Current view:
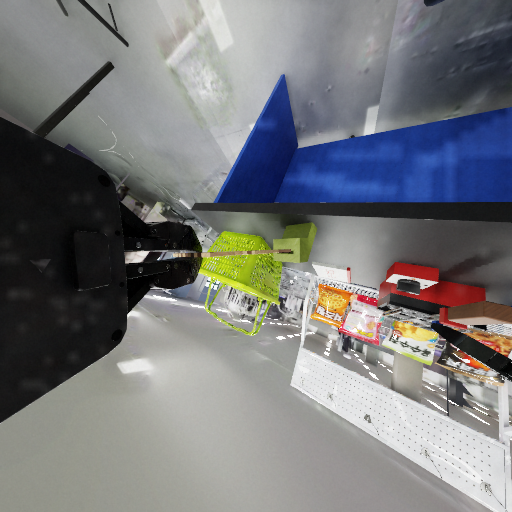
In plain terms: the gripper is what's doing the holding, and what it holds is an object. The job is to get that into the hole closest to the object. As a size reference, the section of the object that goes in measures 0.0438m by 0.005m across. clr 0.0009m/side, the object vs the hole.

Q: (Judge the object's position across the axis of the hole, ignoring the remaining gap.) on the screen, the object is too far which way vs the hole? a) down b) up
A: b

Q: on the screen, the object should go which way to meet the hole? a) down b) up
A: a

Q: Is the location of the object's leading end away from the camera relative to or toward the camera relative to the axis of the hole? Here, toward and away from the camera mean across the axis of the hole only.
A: Away

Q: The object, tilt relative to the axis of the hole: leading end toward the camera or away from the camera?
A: Away

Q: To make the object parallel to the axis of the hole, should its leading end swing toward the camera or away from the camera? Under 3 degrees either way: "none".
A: none
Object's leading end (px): (277, 250)
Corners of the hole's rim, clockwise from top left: (277, 250), (293, 250), (293, 254), (277, 253)
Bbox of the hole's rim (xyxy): [277, 250, 293, 254]
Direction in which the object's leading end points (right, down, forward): [0.73, -0.05, 0.68]
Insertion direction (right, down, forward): [0.76, -0.06, 0.65]

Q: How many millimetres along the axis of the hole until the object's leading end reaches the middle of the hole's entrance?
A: Hard to tell at this size: roughly 0 to 26 mm. A closer look would help.
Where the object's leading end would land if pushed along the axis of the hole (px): (281, 250)
